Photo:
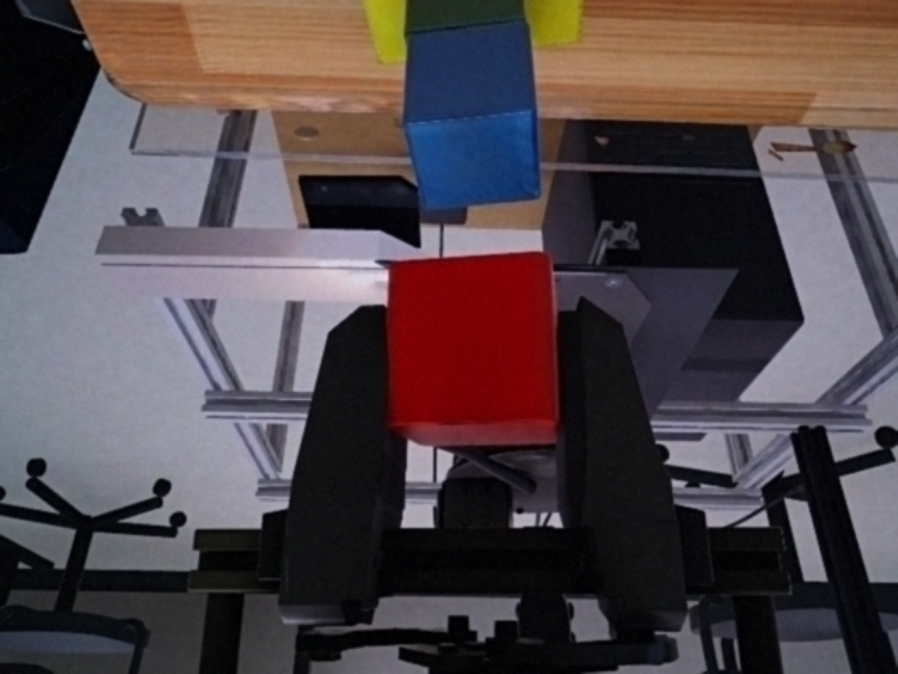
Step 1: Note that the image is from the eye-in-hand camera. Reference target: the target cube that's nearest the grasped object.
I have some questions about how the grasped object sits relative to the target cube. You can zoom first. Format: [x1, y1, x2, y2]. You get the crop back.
[190, 0, 740, 550]
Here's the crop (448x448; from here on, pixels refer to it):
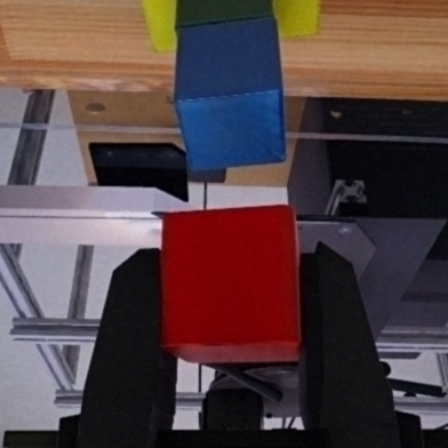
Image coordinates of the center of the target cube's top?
[232, 134]
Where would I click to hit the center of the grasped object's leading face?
[235, 229]
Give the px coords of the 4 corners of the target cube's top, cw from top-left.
[171, 99], [284, 88], [286, 164], [190, 173]
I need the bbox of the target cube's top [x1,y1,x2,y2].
[171, 88, 286, 173]
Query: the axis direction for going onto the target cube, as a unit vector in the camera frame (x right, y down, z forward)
[0.01, -0.86, 0.51]
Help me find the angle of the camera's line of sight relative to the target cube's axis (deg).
45
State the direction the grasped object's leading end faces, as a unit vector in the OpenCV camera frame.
[0.00, -0.96, 0.27]
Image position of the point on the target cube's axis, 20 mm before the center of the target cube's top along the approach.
[233, 190]
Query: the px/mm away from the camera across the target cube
2.6
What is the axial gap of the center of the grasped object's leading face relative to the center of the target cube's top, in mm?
36.1
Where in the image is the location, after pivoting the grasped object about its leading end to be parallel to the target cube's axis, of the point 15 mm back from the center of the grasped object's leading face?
[235, 284]
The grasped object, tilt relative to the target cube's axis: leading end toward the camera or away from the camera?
Toward
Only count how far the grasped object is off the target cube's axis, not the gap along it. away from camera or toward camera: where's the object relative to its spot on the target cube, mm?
toward camera, 4.8 mm
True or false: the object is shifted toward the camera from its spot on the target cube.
True
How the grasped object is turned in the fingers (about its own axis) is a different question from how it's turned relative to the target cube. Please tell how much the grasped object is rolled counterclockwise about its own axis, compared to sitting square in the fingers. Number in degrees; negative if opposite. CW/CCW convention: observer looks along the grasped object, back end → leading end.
6
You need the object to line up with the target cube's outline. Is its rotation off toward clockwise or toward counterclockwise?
It's off toward counterclockwise.
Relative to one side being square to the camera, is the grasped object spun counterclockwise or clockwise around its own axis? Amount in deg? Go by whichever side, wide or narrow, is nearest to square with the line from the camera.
8° counterclockwise
